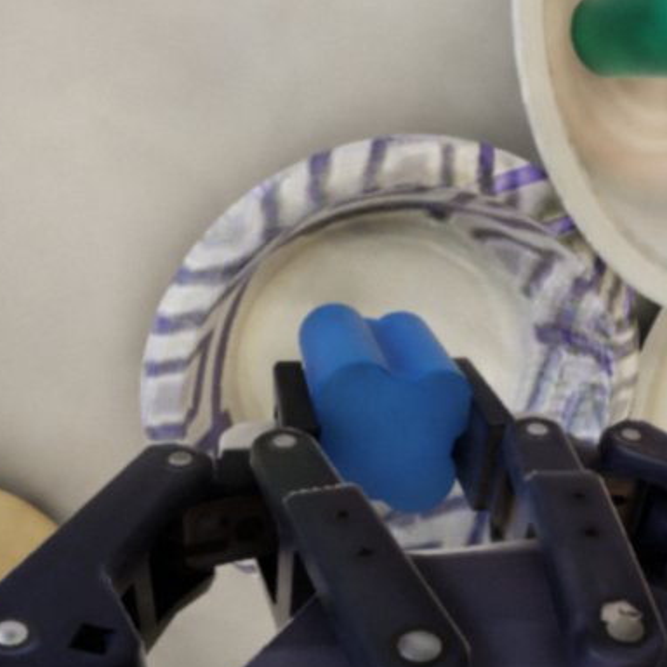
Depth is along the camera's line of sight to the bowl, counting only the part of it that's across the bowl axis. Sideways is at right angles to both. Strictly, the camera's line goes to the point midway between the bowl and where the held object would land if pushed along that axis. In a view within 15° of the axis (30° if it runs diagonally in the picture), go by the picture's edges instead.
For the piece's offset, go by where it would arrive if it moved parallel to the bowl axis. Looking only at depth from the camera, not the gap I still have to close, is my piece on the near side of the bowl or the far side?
It's on the near side.
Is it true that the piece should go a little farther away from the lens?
Yes
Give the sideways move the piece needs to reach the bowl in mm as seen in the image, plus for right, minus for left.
+8.3 mm
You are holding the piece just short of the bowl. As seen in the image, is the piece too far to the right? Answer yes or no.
No
